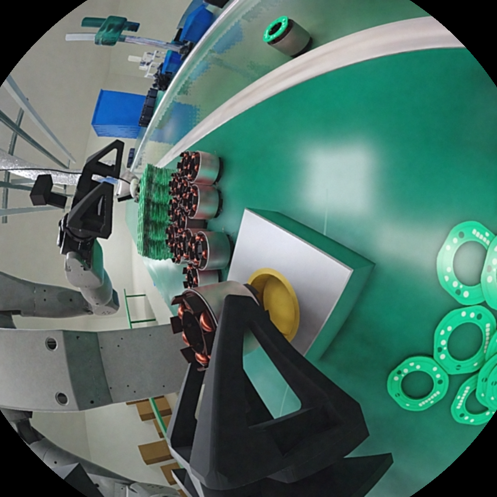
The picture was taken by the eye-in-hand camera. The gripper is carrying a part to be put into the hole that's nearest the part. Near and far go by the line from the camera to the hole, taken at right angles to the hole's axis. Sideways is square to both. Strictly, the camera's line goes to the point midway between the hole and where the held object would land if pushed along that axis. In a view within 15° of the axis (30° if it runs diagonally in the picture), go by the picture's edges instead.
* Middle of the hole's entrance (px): x=267, y=308
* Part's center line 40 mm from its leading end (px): x=187, y=333
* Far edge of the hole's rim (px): x=248, y=313
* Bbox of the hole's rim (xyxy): [247, 273, 294, 341]
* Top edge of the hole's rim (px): x=259, y=275
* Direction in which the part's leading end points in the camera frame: [0.73, -0.07, 0.68]
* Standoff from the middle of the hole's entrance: 21.1 mm
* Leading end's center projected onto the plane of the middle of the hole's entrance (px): x=270, y=307
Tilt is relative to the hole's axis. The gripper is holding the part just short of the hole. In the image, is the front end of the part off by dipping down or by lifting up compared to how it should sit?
up
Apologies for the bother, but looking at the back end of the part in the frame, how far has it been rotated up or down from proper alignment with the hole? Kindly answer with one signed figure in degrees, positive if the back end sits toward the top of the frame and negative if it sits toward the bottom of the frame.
-5°
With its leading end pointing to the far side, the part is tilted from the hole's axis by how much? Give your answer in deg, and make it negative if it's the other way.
+5
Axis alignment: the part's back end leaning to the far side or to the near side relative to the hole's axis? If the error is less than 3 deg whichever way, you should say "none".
Near side
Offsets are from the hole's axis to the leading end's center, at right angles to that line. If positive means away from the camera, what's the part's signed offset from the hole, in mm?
-3.2 mm
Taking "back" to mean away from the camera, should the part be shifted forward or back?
back
